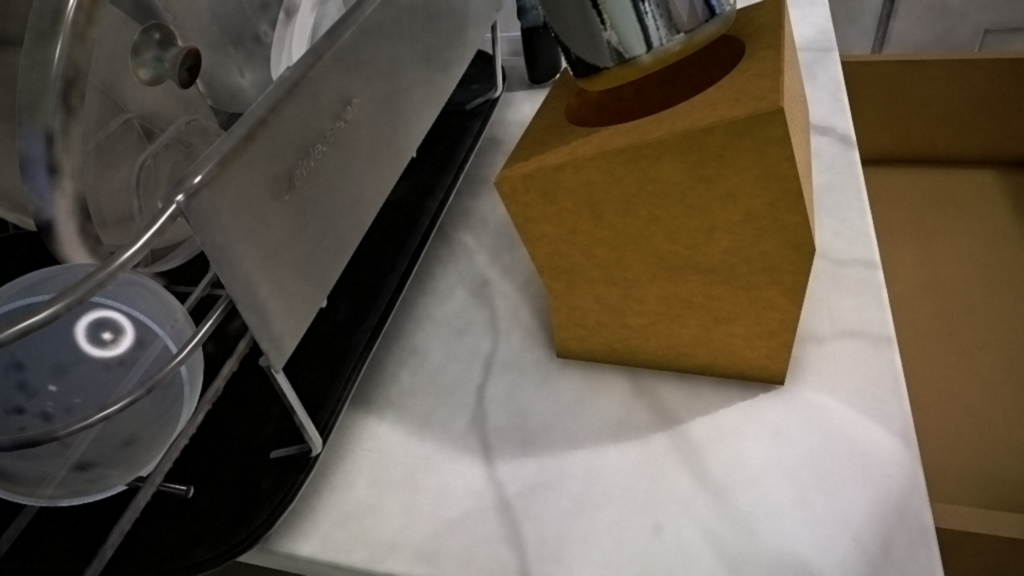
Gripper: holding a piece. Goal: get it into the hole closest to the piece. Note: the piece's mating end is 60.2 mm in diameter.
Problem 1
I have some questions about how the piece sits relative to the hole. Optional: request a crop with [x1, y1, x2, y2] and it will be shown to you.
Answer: [500, 0, 910, 410]
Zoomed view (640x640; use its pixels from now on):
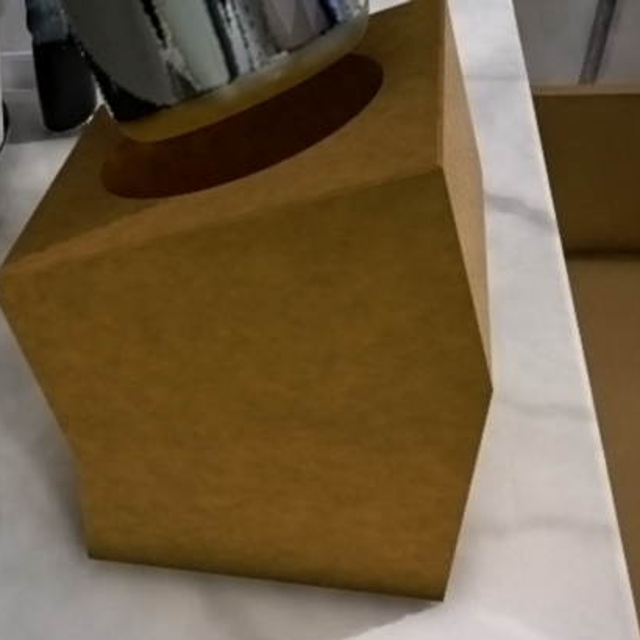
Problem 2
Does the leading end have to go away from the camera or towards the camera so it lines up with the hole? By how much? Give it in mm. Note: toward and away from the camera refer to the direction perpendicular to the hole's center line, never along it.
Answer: Towards, 1.8 mm
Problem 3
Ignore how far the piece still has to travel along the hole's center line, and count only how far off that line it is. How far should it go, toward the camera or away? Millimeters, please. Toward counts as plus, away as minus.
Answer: +1.8 mm
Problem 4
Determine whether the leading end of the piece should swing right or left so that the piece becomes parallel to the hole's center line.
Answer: Left
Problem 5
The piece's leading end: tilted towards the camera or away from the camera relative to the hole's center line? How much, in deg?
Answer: Towards, 10°
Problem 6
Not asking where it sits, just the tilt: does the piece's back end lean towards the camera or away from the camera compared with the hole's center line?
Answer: Away
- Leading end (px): (245, 90)
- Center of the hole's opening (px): (234, 123)
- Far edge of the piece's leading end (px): (240, 75)
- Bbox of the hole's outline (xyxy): [99, 53, 383, 199]
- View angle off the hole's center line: 71°
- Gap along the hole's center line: 5.3 mm
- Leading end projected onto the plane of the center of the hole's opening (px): (252, 112)
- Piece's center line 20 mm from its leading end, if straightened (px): (217, 2)
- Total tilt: 10°
